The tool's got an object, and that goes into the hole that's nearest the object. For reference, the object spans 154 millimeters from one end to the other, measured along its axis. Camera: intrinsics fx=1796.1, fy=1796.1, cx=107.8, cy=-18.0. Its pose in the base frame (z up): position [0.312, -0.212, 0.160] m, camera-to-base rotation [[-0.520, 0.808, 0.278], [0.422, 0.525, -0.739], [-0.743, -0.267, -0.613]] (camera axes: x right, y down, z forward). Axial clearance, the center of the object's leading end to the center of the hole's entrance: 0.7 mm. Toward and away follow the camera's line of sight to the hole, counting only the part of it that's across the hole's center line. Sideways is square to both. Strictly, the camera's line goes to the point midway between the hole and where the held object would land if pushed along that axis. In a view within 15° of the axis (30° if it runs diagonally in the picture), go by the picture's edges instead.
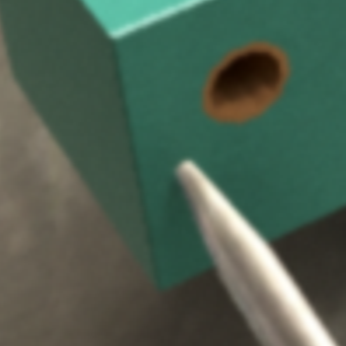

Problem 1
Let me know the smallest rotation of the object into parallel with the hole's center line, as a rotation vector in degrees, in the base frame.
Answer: [-4, 0, 1]
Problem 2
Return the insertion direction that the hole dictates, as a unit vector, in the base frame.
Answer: [0.00, -1.00, 0.00]
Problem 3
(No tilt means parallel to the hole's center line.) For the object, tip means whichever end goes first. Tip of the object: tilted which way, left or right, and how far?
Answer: 3° to the right
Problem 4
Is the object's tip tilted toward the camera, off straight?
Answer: No.
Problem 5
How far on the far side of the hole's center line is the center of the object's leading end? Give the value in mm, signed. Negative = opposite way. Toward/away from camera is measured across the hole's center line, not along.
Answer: 3.3
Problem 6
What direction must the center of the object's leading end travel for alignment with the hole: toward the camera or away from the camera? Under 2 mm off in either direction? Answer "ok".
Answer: Toward
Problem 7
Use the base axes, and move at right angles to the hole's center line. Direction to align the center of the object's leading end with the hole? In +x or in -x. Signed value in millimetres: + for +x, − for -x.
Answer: -10.1
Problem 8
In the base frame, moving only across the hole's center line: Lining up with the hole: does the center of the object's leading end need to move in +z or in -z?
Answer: -z
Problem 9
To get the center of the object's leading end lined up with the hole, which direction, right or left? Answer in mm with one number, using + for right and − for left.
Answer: 9.6
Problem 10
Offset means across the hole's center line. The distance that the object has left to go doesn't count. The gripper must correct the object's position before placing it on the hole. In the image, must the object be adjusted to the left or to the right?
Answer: To the right
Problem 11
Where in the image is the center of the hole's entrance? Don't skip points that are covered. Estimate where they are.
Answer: (246, 83)
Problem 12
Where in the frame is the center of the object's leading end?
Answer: (185, 169)
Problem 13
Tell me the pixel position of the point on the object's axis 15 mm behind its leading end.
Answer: (251, 271)
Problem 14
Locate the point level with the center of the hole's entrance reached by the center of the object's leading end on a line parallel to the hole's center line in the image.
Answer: (181, 165)
